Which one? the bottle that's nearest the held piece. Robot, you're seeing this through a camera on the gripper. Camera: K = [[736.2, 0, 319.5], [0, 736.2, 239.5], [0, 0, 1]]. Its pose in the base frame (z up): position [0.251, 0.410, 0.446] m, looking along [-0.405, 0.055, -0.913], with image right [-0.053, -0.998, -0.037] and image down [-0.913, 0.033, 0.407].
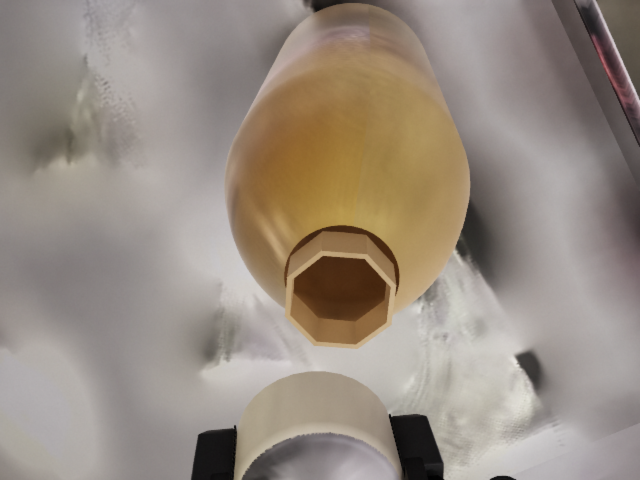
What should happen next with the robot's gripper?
Swing the held piece's tail end 5° left and 4° away from the camera, pivoting on its leading end. Shift the held piece 4.7 mm right and 18.0 mm toward the camera. Then push it straight on.
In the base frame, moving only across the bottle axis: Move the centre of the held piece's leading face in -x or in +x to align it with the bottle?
+x
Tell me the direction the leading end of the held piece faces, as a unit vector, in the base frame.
[-0.07, 0.09, -0.99]
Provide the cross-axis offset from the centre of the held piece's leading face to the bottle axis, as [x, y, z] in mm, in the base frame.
[17.5, -6.3, 0.0]
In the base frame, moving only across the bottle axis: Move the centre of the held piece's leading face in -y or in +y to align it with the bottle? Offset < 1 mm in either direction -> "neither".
-y
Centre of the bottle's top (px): [339, 301]
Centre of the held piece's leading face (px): [314, 436]
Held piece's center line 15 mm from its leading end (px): [317, 476]
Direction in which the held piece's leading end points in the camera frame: [-0.05, -0.34, 0.94]
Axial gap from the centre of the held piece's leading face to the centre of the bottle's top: 34.2 mm
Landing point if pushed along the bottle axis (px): [320, 357]
